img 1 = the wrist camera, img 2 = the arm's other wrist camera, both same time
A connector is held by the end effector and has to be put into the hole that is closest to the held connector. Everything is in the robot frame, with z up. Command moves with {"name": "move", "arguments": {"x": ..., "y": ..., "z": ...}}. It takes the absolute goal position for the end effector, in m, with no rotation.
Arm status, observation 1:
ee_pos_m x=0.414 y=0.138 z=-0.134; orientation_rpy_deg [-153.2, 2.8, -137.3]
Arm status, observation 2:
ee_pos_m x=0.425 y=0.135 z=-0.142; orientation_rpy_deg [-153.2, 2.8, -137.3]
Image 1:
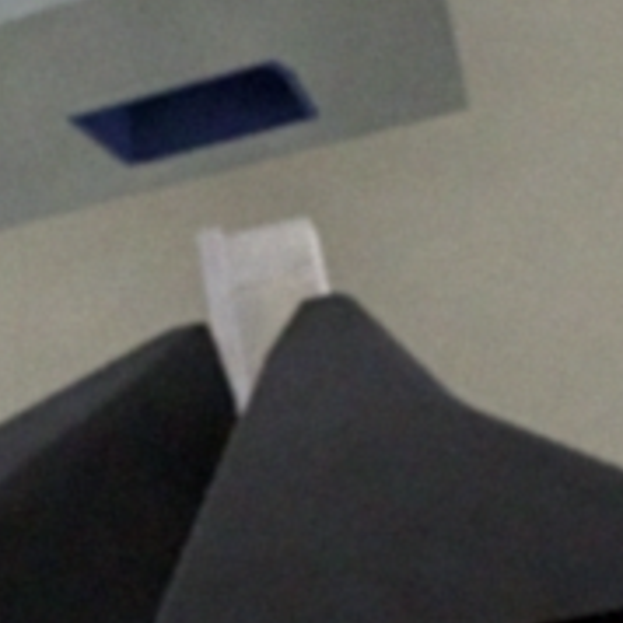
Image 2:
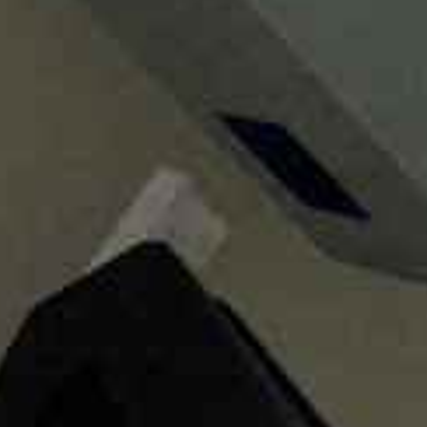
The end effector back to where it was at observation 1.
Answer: {"name": "move", "arguments": {"x": 0.414, "y": 0.138, "z": -0.134}}
